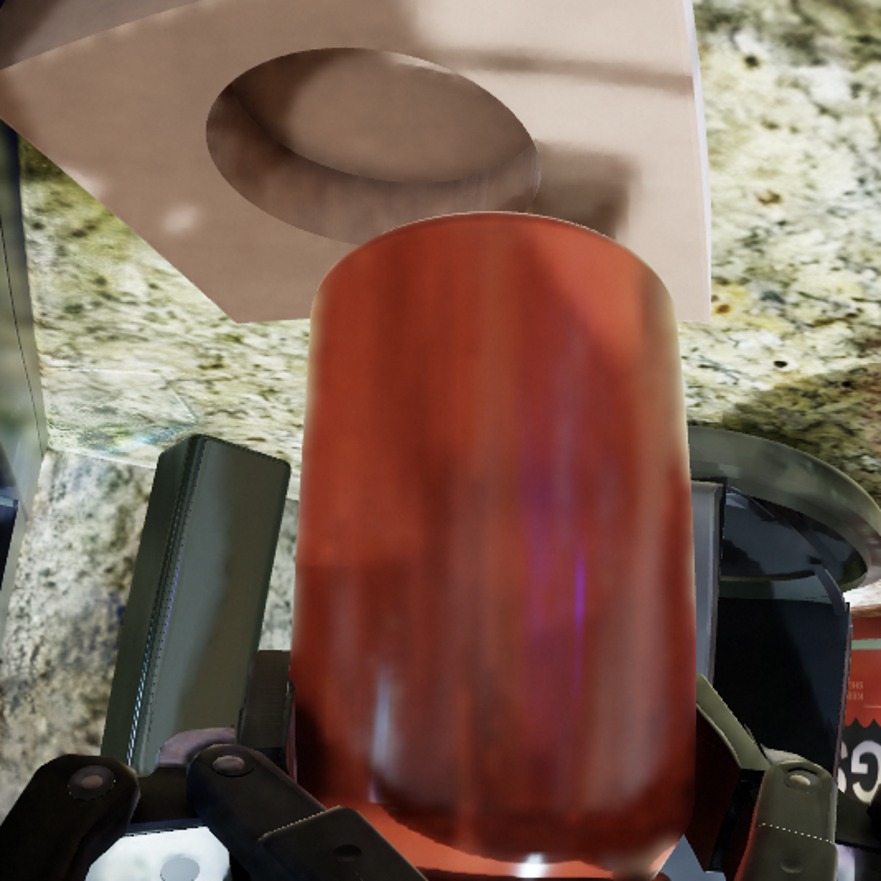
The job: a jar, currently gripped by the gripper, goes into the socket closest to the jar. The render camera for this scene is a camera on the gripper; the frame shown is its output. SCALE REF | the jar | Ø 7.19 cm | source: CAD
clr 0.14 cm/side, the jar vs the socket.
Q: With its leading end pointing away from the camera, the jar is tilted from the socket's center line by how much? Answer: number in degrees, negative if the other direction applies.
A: +3
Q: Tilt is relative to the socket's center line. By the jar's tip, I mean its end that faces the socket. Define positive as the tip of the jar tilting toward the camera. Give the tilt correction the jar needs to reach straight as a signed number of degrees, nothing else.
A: 3
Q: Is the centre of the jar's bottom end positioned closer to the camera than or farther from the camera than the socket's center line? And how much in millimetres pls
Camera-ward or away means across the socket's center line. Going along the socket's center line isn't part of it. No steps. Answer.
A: 6 mm closer
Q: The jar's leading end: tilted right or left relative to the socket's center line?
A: left
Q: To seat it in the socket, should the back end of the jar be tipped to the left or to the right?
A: left
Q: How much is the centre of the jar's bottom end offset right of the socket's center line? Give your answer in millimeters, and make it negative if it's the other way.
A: +30
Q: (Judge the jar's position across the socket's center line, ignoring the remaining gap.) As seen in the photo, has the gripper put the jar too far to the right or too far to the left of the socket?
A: It has put it too far to the right.
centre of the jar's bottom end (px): [493, 307]
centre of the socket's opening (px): [371, 162]
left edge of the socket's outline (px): [207, 145]
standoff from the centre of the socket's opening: 37 mm
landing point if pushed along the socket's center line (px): [510, 168]
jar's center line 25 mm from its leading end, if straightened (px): [478, 419]
